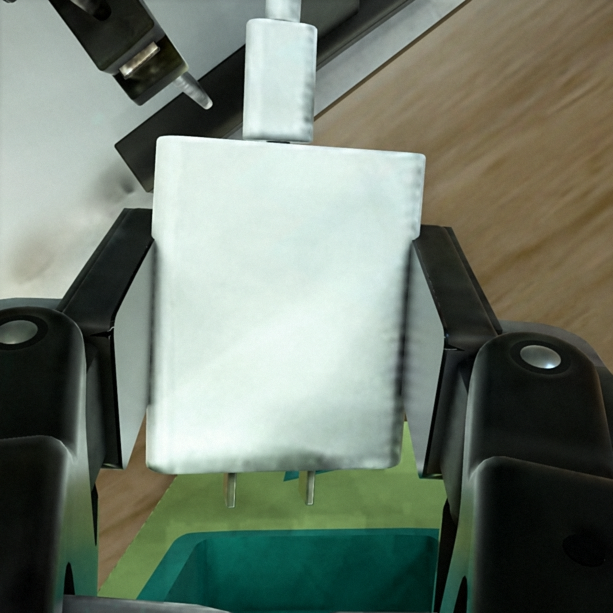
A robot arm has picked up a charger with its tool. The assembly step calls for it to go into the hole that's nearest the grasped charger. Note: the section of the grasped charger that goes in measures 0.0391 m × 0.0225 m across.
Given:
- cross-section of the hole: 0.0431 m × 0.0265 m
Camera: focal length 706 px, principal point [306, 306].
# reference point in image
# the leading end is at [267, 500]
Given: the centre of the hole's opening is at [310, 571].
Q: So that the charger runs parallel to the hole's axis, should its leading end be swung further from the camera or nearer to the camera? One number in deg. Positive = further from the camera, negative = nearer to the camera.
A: -1

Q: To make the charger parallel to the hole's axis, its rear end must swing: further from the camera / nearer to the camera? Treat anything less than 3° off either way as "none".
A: none

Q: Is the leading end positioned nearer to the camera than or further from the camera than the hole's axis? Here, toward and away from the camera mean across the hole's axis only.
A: Further

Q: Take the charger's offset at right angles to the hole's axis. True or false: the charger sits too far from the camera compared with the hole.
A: True

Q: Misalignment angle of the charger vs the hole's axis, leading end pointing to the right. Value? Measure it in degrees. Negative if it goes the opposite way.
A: -6

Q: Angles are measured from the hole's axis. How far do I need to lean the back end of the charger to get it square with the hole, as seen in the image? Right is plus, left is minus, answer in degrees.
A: -6°

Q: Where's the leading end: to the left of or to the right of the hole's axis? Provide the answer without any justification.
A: Left

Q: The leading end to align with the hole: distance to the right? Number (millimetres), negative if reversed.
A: 6.4

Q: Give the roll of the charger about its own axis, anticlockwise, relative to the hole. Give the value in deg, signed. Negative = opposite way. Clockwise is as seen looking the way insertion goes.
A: 16

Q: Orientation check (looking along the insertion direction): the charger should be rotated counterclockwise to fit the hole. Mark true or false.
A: False

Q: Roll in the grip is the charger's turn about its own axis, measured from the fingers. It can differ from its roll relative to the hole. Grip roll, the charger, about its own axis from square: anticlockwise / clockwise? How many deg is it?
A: 12° anticlockwise

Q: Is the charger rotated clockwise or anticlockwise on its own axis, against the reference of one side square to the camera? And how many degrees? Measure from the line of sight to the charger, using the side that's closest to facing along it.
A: 11° anticlockwise

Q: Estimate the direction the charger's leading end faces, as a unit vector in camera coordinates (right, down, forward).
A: [-0.05, 0.99, 0.13]

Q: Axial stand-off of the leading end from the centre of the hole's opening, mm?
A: 10.5 mm

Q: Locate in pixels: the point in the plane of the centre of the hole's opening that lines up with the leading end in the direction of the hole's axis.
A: [270, 561]
